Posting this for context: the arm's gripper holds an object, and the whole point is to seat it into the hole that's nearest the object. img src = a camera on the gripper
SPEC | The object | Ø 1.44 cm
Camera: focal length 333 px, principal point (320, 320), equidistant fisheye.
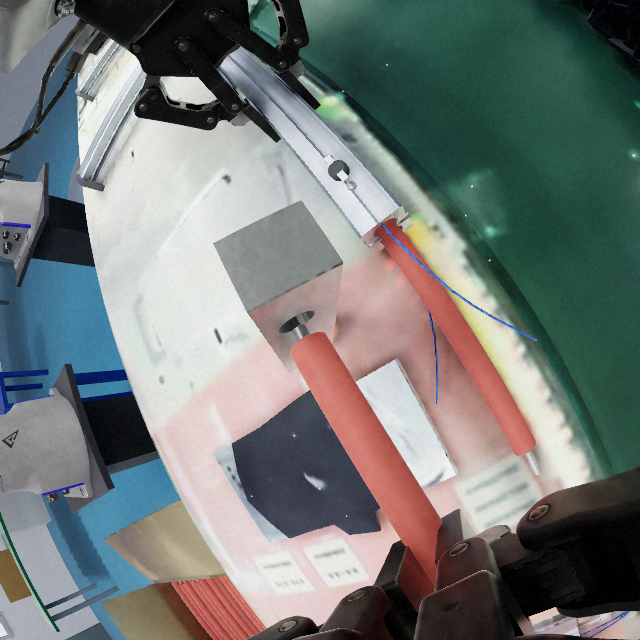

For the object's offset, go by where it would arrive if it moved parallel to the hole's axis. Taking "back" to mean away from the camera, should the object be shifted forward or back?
back

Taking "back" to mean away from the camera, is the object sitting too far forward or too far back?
too far forward

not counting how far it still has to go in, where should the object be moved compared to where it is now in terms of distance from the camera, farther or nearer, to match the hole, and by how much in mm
farther, 4.4 mm

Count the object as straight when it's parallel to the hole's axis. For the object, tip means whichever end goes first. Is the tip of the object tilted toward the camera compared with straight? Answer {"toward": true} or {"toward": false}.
{"toward": false}

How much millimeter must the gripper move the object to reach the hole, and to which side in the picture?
0.7 mm to the right

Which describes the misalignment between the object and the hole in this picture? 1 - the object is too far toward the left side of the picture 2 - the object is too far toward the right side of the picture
1
